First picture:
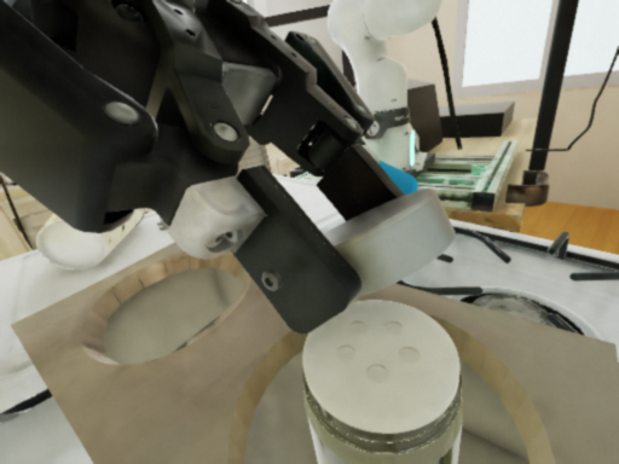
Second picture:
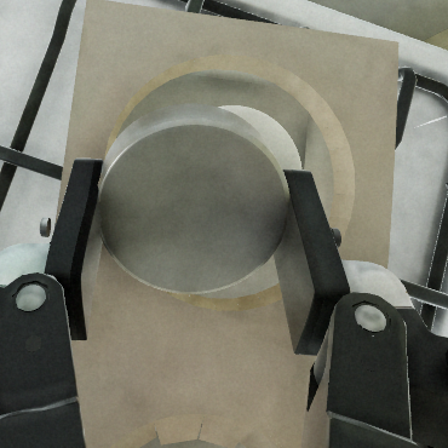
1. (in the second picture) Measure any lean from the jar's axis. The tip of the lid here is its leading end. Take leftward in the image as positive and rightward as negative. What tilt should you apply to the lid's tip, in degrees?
6°
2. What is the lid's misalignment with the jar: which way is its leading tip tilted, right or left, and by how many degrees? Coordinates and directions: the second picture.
Right, 6 degrees
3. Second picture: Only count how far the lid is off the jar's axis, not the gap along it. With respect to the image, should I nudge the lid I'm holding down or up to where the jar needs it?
up
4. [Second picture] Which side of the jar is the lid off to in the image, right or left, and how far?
Left, 16.5 mm
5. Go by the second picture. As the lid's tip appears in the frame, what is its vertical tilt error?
Tip tilted up
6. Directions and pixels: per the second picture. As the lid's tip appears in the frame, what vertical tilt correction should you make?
Tip tilted down
